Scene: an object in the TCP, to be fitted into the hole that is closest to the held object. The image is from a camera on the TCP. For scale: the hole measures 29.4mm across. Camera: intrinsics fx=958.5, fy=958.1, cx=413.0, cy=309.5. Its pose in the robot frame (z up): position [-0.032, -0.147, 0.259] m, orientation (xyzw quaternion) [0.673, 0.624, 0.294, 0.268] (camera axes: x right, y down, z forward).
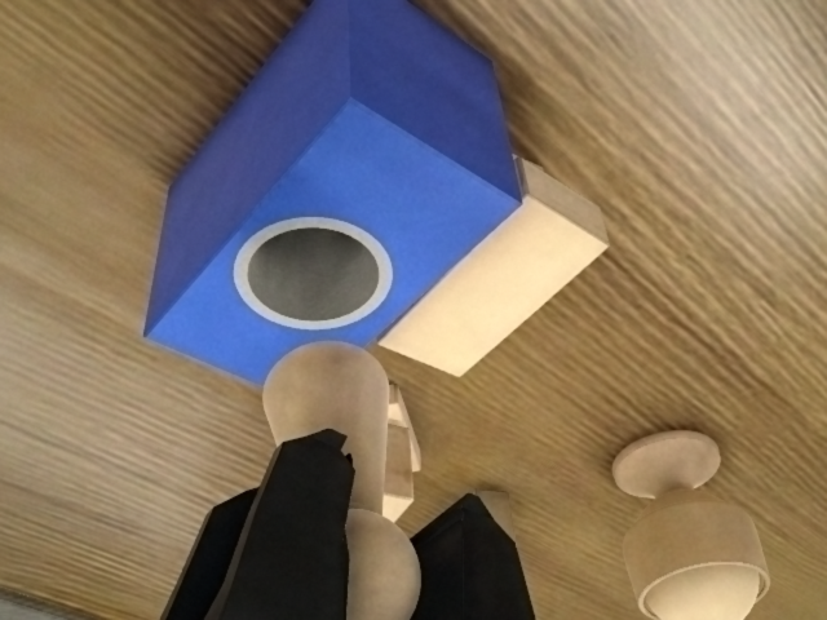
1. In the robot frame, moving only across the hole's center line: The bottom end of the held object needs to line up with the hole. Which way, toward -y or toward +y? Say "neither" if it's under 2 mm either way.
-y
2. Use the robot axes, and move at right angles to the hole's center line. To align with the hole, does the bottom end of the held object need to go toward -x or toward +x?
+x
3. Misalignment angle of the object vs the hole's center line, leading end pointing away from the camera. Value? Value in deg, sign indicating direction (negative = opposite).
18.5
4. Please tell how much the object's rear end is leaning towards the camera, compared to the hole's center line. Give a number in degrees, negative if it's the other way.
18.5
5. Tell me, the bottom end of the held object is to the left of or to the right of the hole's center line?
right
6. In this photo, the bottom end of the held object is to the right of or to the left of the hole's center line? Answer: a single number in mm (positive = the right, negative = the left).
2.8
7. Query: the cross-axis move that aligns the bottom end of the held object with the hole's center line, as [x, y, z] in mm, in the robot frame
[5.7, -3.5, 0.0]
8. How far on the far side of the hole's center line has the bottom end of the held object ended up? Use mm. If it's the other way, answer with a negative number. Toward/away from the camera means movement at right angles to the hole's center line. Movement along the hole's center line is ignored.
-6.1
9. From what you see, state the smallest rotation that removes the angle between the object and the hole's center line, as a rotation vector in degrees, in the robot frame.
[6, 18, 0]
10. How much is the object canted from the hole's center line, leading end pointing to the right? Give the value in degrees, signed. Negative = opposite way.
-4.1
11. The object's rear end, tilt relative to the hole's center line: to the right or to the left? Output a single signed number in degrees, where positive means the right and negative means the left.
4.1
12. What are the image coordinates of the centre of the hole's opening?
(313, 276)
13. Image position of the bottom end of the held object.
(326, 393)
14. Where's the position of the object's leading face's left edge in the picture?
(262, 396)
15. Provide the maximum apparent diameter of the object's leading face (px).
127 px
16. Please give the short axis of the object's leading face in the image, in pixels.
105 px
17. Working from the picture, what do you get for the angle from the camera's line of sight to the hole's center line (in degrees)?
44.7 degrees
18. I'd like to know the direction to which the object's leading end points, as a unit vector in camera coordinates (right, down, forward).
[-0.15, -0.47, 0.87]
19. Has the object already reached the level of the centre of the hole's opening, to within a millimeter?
no
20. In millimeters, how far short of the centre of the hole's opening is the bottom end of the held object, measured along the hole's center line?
38.3 mm
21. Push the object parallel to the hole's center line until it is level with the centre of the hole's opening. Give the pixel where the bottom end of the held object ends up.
(326, 257)
